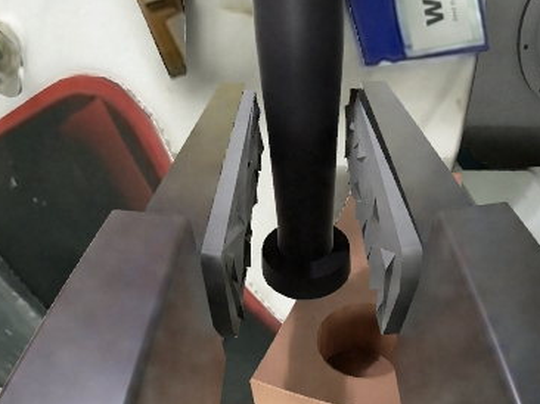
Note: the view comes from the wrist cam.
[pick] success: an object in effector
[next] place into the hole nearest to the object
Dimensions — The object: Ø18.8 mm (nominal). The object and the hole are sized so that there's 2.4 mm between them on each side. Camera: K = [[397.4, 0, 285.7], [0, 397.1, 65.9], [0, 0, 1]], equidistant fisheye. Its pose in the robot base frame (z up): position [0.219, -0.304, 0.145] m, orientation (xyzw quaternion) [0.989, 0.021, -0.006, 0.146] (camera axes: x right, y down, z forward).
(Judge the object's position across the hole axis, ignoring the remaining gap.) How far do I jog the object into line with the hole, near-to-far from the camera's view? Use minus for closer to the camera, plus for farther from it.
-2.2 mm
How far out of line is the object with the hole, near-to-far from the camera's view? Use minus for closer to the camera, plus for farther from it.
+2.2 mm
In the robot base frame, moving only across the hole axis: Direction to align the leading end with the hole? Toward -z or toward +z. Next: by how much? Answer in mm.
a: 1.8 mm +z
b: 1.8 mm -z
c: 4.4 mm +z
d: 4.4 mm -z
c
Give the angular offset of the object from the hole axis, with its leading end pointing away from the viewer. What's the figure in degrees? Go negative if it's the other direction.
1.3
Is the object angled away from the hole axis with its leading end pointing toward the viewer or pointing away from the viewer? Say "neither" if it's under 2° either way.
neither
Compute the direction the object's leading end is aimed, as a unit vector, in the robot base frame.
[0.09, -1.00, -0.02]
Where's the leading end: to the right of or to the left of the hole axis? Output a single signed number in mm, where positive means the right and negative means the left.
-14.8
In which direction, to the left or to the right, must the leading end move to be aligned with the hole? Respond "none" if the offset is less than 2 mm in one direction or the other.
right
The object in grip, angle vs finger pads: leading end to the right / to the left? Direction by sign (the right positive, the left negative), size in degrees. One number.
1.3
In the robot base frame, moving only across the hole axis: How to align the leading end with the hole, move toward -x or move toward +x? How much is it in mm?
+x, 14.3 mm
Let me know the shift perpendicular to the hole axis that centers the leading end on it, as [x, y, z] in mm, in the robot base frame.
[14.3, 0.9, 4.4]
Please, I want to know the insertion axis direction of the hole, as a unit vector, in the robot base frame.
[0.07, -1.00, 0.00]
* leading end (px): (306, 273)
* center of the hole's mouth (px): (365, 338)
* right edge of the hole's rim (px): (413, 338)
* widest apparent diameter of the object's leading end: 83 px
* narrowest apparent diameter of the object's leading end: 59 px
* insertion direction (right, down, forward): [0.03, 0.96, 0.29]
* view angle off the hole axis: 34.5°
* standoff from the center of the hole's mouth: 21.0 mm
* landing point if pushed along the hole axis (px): (306, 327)
